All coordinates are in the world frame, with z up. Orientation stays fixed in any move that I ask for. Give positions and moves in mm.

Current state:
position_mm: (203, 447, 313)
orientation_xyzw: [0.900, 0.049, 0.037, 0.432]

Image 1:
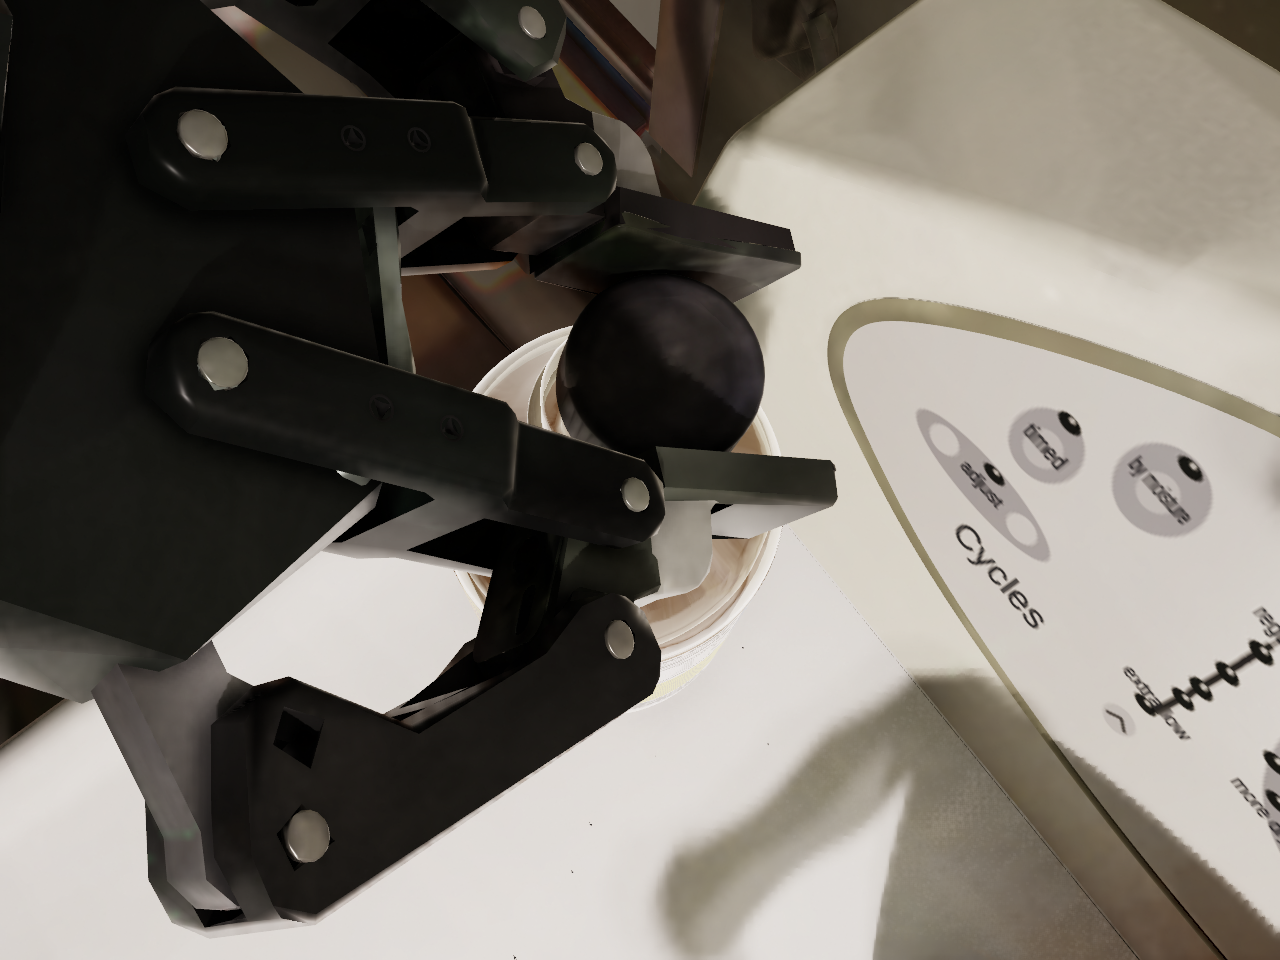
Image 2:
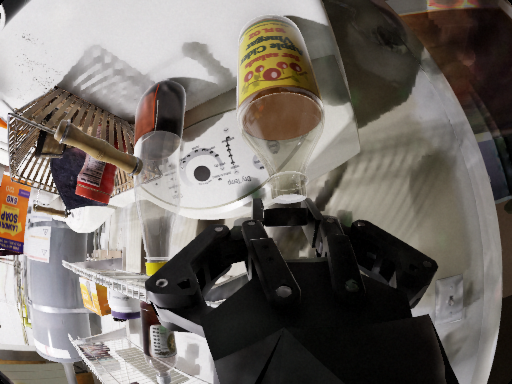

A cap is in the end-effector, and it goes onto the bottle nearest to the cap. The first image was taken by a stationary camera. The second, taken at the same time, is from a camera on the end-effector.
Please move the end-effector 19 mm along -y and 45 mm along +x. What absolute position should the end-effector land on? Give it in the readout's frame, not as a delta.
(248, 428, 313)
